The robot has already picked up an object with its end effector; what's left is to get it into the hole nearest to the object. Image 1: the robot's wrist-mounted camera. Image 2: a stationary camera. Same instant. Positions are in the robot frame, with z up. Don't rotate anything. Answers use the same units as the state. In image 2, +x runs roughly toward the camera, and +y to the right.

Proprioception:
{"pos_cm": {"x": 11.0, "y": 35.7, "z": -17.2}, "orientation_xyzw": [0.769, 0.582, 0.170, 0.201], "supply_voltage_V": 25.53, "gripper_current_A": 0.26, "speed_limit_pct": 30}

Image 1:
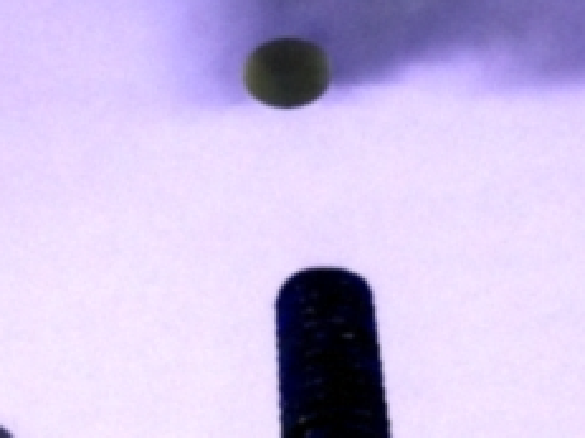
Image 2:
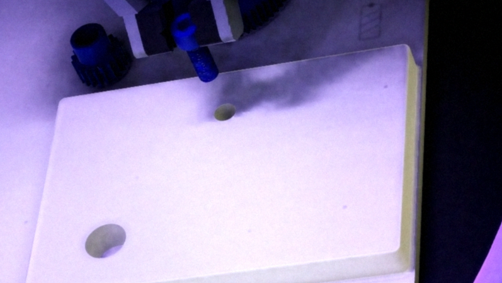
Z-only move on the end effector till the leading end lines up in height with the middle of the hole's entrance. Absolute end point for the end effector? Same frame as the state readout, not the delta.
{"x": 11.0, "y": 35.7, "z": -19.7}
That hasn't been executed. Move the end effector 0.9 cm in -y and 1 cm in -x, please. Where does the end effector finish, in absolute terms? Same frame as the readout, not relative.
{"x": 10.0, "y": 34.8, "z": -17.2}
